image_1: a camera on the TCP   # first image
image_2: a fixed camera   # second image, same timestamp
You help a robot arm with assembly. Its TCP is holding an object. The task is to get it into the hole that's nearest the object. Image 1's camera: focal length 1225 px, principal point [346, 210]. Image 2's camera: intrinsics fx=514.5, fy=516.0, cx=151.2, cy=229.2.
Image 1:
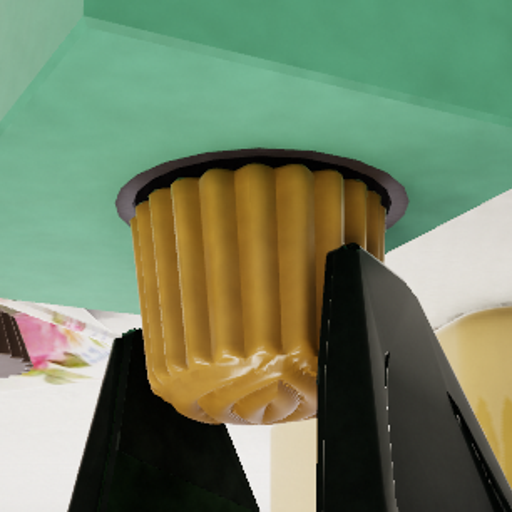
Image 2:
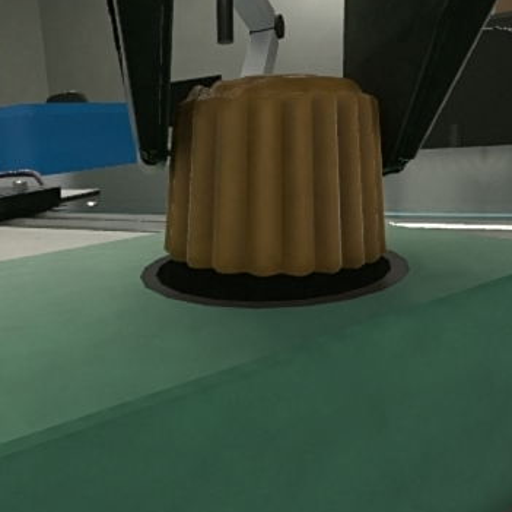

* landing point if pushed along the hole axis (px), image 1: [258, 202]
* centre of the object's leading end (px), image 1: [258, 216]
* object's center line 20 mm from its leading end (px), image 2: [273, 95]
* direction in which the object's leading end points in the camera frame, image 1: [-0.07, -0.93, 0.37]
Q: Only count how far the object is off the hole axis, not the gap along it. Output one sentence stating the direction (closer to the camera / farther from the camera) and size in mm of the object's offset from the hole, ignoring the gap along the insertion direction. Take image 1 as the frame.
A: The object is 2.1 mm closer to the camera.
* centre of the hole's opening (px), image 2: [269, 264]
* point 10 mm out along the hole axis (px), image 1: [263, 293]
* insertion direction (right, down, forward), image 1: [-0.03, -0.94, 0.34]
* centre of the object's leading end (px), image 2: [271, 247]
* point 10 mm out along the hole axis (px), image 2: [265, 188]
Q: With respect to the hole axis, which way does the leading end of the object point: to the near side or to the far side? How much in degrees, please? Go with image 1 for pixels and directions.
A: far side, 2 deg
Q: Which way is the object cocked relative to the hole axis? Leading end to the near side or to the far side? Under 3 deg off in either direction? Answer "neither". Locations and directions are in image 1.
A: neither
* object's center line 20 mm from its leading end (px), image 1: [266, 392]
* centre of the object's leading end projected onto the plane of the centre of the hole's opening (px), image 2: [272, 259]
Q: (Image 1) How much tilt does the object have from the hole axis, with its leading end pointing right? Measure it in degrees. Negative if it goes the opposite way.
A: -2
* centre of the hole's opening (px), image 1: [262, 208]
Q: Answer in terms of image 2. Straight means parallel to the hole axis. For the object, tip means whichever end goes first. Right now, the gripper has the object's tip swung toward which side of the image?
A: Left
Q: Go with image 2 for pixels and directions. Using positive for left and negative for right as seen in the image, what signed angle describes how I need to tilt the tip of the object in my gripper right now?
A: -3°
